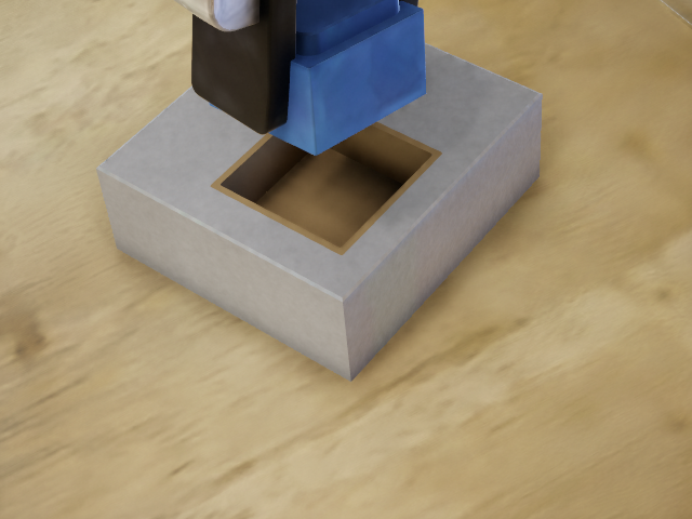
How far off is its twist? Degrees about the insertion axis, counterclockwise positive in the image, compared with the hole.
-7
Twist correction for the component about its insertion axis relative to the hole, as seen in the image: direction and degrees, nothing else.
counterclockwise 7°
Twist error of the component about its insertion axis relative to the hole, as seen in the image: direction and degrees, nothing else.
clockwise 7°
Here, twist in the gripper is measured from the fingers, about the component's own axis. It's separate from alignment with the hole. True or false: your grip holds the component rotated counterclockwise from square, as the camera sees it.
False
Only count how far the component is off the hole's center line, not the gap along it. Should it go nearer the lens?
No
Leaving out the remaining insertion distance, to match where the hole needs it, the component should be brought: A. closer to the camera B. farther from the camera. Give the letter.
B
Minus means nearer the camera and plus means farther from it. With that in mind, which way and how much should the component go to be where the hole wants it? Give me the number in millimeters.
+5.2 mm
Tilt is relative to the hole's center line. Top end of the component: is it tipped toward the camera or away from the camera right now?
away
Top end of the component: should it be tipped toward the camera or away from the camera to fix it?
toward
